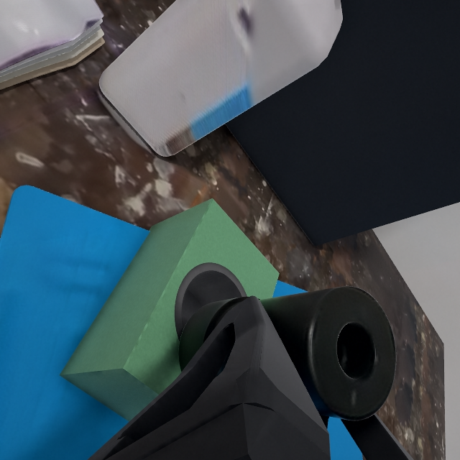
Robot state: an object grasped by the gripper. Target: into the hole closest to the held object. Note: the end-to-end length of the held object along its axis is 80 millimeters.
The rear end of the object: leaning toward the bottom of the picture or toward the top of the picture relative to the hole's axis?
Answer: down
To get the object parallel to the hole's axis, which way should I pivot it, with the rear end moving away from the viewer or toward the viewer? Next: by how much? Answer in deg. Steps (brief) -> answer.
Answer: Leading end at (220, 349)
50 mm back along its center line: (292, 350)
If it were straight, that would be at (313, 337)
The difference has a component of 19.3 px toward the viewer
At about 1.46 px/mm, that's 19.3 / 1.46 = 13.2 mm
Its rear end leans asin(13.2 / 50) = 15° that way, so its leading end points away from the viewer
Answer: away, 15°
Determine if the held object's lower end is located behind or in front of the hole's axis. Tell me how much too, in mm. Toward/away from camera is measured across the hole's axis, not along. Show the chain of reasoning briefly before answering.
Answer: Leading end at (220, 349), hole at (216, 316)
Gap along the axis ≈ 6.0 mm
Pushed straight in, it lands at (211, 350)
Its miss has a component of 10.6 px toward the viewer
Scale that way ≈ 1.46 px/mm
Offset = 10.6 / 1.46 = 7.3 mm
Answer: in front, 7.3 mm
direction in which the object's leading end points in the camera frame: [-0.54, 0.23, 0.81]
